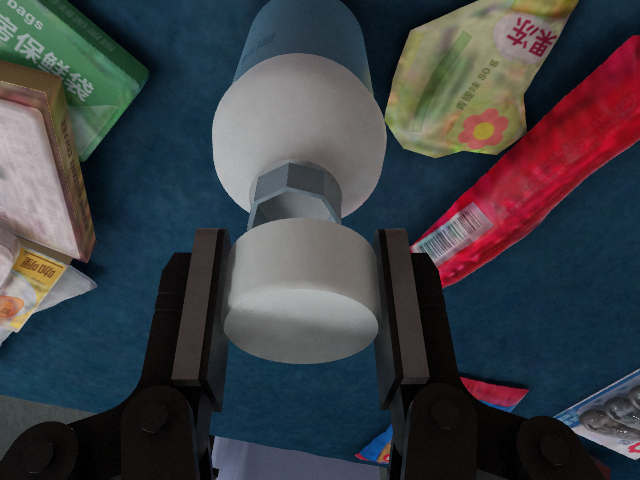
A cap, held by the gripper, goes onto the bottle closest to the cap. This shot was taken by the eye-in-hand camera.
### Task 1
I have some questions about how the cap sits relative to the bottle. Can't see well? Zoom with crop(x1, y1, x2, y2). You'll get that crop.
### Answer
crop(150, 30, 510, 390)
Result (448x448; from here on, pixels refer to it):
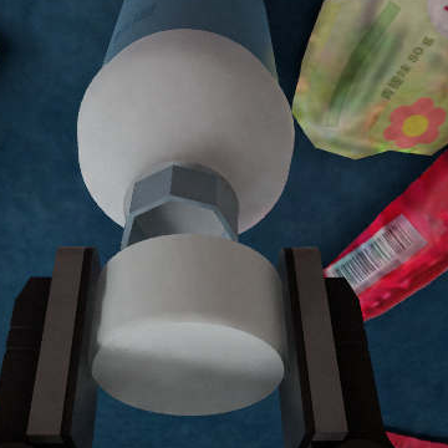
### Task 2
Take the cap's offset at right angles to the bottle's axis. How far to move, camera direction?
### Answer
16.3 mm away from the camera.
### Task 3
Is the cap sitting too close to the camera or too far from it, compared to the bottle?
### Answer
Too close
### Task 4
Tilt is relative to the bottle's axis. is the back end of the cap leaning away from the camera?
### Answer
yes
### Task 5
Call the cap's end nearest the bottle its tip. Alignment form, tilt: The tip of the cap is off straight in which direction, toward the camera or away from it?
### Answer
The tip is off straight by 11° toward the camera.
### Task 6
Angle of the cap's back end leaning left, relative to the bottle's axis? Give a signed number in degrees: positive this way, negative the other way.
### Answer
-1
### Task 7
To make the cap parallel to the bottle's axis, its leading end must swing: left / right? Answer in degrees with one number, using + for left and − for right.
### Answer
-1
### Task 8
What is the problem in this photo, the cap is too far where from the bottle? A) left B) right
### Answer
B
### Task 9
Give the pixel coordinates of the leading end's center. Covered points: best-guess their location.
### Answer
(190, 294)
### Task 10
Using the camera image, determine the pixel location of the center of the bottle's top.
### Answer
(178, 244)
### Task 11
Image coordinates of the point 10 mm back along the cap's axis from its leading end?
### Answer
(189, 338)
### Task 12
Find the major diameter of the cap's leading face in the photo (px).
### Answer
185 px
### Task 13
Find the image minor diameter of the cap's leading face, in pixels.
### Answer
108 px
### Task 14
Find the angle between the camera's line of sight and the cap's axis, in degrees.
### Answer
54°
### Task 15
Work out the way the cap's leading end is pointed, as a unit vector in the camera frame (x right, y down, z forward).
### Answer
[0.00, -0.78, 0.63]
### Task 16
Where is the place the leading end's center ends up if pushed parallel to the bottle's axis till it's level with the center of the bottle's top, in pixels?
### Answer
(194, 192)
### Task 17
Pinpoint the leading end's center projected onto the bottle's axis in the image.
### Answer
(171, 348)
